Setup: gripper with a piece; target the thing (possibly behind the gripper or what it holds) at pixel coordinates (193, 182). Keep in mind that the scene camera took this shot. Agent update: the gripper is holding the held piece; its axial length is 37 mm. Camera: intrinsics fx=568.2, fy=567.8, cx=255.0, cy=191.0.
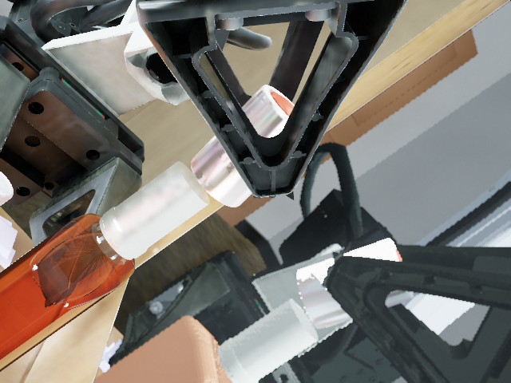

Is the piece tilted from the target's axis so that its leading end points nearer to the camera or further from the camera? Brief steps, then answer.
If it were straight, the piece would be seen about 80° from end-on
It's seen about 68° from end-on
Its rear end leans 80 - 68 = 12° nearer to the camera, so its leading end points further from the camera
Final answer: Further

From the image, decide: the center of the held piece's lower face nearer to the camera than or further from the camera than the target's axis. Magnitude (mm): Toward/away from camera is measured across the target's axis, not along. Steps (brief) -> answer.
Leading end at (215, 182), target at (193, 182)
Gap along the axis ≈ 5.6 mm
Pushed straight on, it lands at (202, 191)
Its miss has a component of 1.6 px further from the camera
Scale that way ≈ 0.6 px/mm
Offset = 1.6 / 0.6 = 2.7 mm
Final answer: 2.7 mm further

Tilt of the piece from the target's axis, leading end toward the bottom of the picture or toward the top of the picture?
Down
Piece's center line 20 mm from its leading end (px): (255, 143)
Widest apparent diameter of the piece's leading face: 66 px
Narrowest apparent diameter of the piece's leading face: 25 px
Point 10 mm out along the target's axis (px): (217, 165)
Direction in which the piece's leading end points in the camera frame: [-0.68, 0.65, 0.34]
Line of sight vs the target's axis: 78°
